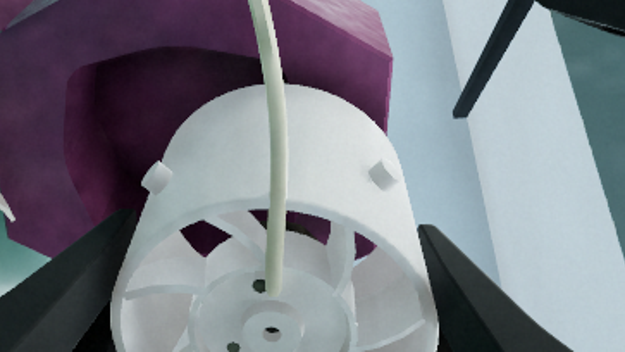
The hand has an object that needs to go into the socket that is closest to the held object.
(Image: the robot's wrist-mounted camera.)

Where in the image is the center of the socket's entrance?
(185, 157)
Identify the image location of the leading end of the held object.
(280, 193)
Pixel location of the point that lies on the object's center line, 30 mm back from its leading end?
(272, 317)
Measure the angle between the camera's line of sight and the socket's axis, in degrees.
38°
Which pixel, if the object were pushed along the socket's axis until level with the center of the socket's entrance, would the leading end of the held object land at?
(281, 176)
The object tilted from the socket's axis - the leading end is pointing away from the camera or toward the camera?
Away
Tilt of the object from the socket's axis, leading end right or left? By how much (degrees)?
Right, 1°
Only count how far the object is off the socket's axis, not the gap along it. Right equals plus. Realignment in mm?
-20.7 mm
